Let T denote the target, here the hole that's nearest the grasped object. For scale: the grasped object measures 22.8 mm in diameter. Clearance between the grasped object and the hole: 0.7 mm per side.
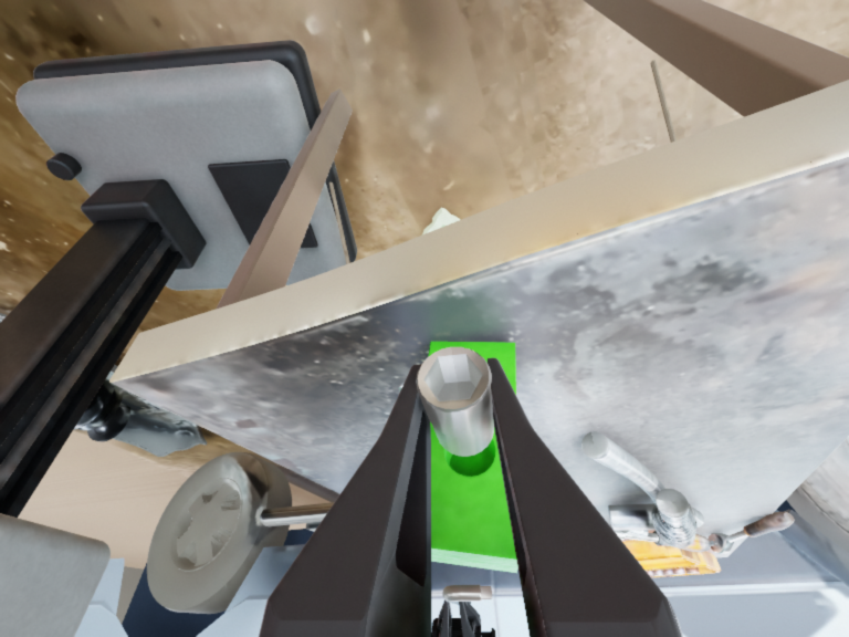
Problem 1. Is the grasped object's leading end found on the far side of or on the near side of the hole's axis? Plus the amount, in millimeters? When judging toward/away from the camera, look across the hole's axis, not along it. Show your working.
Leading end at x=464, y=428, hole at x=469, y=449
Gap along the axis ≈ 40.4 mm
Pushed straight in, it lands at x=471, y=465
Its miss has a component of 15.4 px to the near side
Scale that way ≈ 2.17 px/mm
Offset = 15.4 / 2.17 = 7.1 mm
Answer: Near side, 7.1 mm
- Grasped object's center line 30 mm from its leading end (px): x=455, y=389
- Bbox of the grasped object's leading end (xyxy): [435, 401, 494, 457]
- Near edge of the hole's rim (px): x=474, y=476
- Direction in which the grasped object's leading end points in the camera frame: [0.18, 0.63, 0.76]
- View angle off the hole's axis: 21°
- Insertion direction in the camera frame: [0.16, 0.64, 0.75]
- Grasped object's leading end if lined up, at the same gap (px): x=462, y=410
